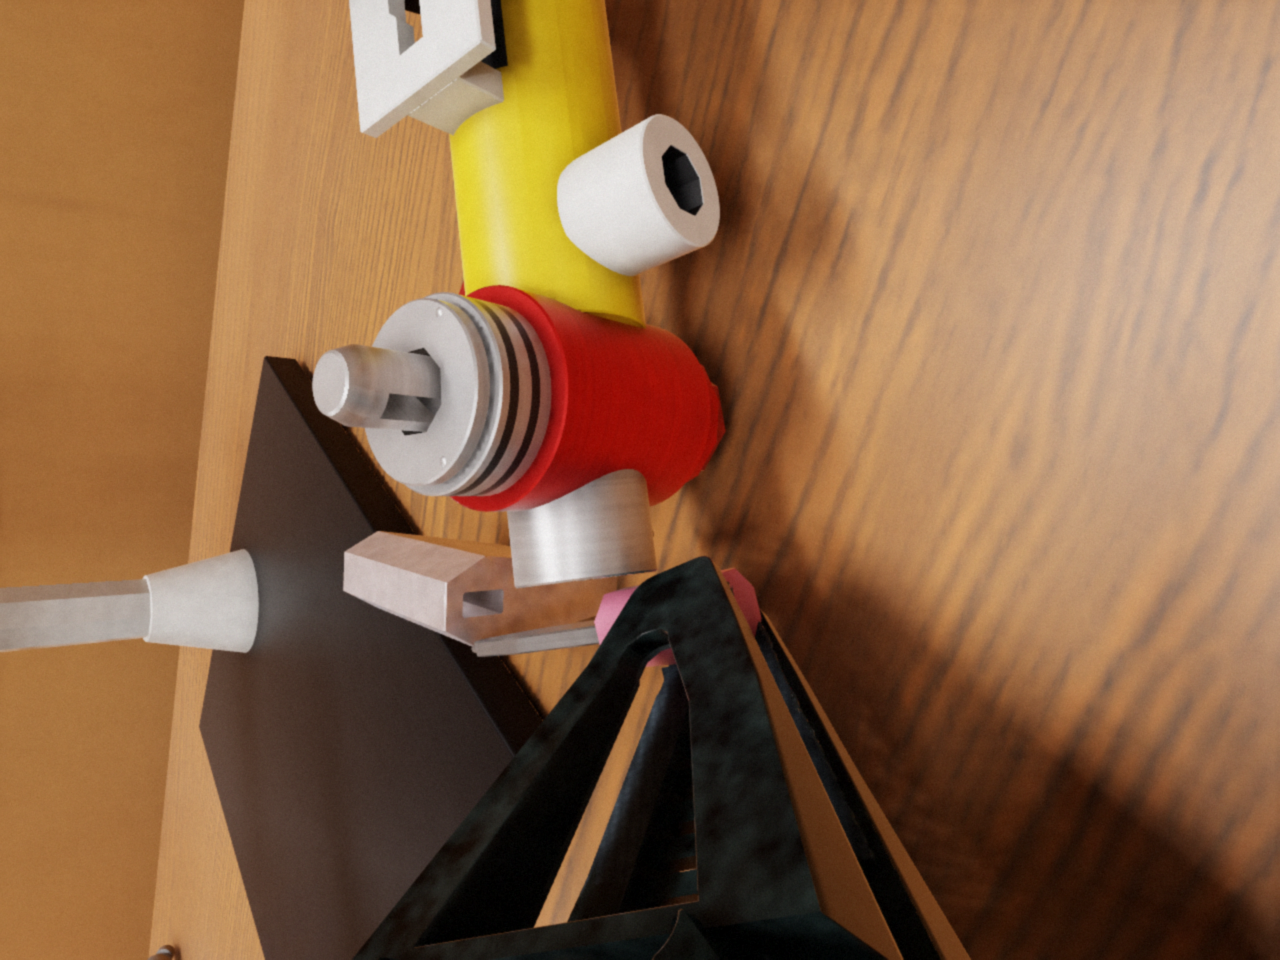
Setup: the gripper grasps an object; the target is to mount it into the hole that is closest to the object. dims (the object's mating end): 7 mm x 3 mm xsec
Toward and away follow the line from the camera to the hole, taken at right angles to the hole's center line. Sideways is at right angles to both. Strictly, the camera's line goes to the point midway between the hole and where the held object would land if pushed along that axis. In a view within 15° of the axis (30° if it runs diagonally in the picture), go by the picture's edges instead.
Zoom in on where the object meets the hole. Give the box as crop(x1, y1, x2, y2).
crop(390, 550, 580, 740)
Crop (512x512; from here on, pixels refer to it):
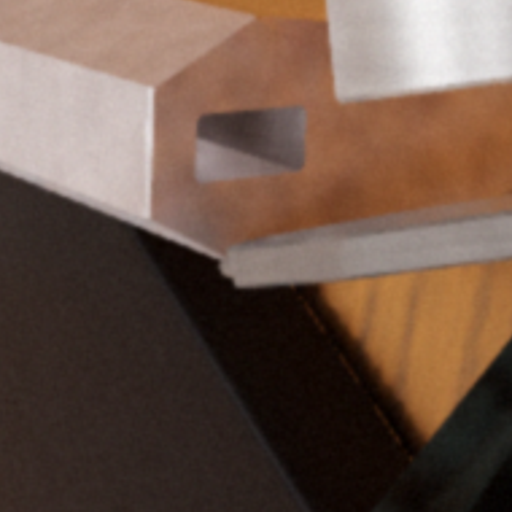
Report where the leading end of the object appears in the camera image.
[224, 266]
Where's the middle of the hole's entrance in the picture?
[251, 143]
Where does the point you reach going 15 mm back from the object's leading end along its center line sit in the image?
[364, 247]
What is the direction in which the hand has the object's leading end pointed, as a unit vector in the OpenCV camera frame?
[-0.75, 0.22, 0.63]
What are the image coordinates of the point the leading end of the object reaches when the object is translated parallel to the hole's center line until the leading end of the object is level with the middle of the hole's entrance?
[223, 266]
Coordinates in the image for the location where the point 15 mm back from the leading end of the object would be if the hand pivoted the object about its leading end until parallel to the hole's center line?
[338, 313]
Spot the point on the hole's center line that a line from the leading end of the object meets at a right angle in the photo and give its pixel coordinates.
[253, 144]
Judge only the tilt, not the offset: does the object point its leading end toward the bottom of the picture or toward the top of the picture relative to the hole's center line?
down
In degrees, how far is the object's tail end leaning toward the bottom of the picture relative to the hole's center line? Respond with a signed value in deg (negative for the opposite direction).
-18
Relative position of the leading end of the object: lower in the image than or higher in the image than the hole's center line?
lower
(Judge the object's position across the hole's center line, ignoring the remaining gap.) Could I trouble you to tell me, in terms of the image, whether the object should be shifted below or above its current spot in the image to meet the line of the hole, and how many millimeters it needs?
Above, 8.6 mm
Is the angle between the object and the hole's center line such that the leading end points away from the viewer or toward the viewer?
toward
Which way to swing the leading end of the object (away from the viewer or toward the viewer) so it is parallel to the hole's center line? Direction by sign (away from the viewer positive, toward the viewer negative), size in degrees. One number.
2
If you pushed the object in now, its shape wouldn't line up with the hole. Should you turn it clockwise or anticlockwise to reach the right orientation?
Turn it clockwise.
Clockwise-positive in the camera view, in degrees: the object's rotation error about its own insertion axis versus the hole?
-8°
